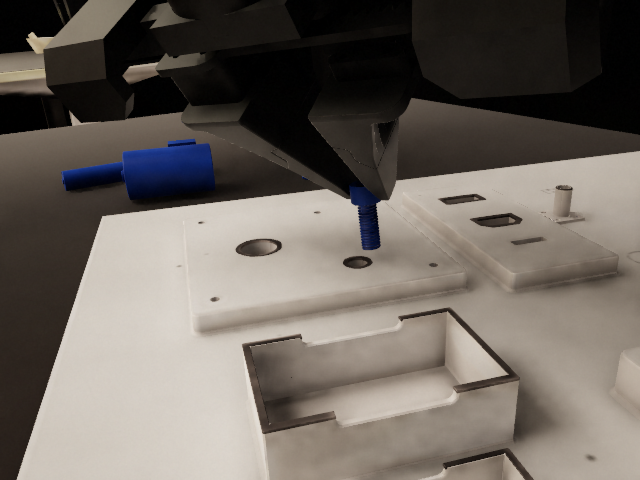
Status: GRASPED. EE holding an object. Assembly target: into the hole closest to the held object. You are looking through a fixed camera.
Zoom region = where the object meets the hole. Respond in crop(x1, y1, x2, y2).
crop(290, 130, 430, 270)
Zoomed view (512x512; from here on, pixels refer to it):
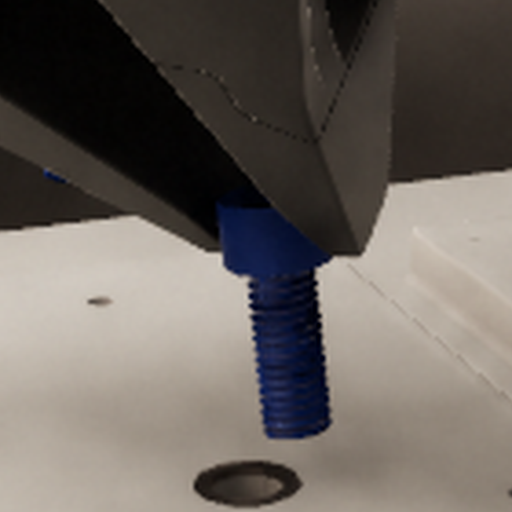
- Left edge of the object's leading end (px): [262, 431]

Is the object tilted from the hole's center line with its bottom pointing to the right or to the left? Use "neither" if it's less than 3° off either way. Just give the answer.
Right

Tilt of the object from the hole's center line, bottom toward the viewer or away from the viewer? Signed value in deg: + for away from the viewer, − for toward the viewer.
-3

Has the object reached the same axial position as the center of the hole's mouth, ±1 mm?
No
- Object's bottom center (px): [297, 427]
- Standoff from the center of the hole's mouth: 5.4 mm
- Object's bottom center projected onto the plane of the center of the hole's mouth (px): [298, 469]
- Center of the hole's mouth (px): [246, 483]

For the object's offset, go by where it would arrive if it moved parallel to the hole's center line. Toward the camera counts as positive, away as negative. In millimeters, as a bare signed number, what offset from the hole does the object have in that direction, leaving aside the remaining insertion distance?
-3.7

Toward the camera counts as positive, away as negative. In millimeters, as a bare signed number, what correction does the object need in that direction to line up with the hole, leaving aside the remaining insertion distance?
3.7

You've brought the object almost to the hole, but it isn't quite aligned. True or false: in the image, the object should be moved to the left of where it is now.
True

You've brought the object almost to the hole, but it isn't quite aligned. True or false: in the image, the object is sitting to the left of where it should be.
False
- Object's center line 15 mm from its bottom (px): [284, 305]
